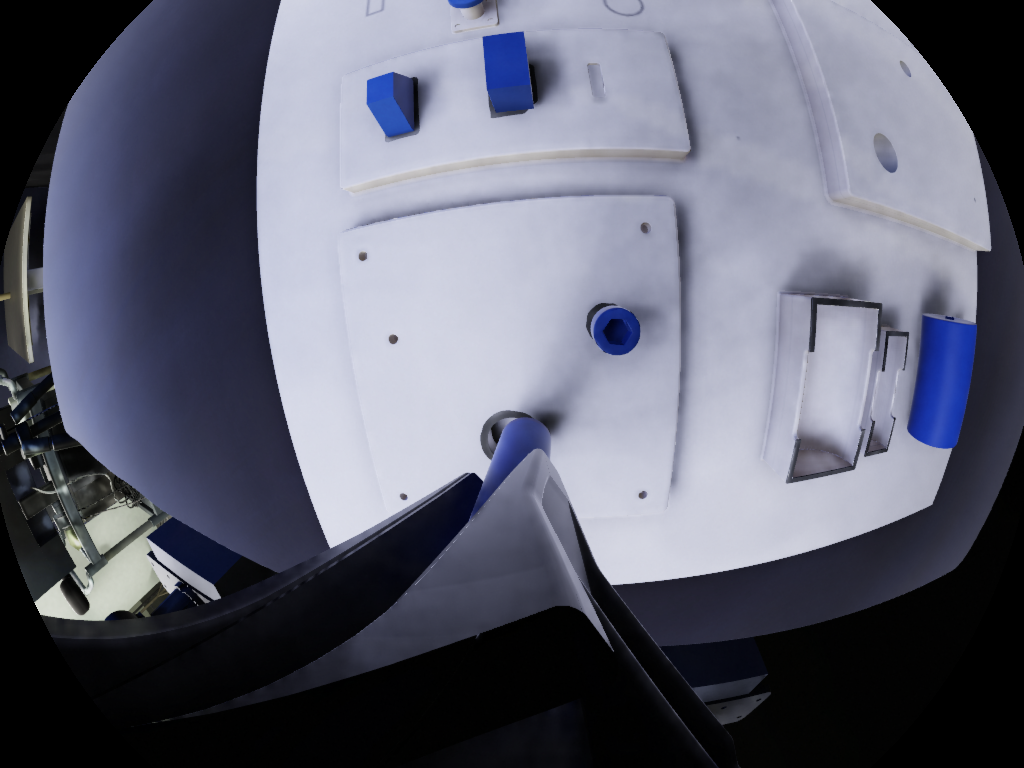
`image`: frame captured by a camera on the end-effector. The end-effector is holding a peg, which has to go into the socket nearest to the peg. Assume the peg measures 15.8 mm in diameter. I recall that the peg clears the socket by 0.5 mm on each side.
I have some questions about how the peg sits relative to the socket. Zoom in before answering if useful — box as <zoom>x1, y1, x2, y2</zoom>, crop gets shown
<zoom>460, 370, 590, 500</zoom>
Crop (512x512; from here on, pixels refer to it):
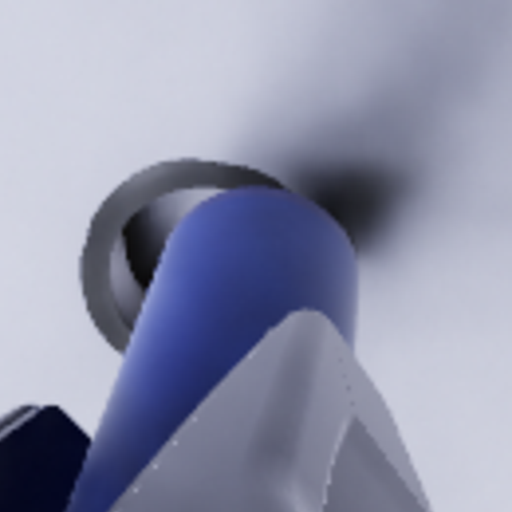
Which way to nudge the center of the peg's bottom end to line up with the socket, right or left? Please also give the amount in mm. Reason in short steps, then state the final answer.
Leading end at (260, 276), socket at (207, 281)
Gap along the axis ≈ 6.5 mm
Pushed straight in, it lands at (266, 243)
Its miss has a component of 49.2 px right
Scale that way ≈ 11.87 px/mm
Offset = 49.2 / 11.87 = 4.1 mm
Final answer: left, 4.1 mm
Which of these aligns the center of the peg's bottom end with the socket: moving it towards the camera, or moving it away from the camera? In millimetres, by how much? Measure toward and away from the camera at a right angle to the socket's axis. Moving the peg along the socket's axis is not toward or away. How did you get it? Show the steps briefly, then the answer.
Leading end at (260, 276), socket at (207, 281)
Gap along the axis ≈ 6.5 mm
Pushed straight in, it lands at (266, 243)
Its miss has a component of 49.9 px towards the camera
Scale that way ≈ 10.73 px/mm
Offset = 49.9 / 10.73 = 4.7 mm
Final answer: away, 4.7 mm
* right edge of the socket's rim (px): (306, 303)
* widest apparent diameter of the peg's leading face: 199 px
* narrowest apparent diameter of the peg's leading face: 177 px
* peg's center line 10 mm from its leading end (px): (247, 334)
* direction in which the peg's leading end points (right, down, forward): [0.13, -0.28, 0.95]
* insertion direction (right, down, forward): [0.12, -0.28, 0.95]
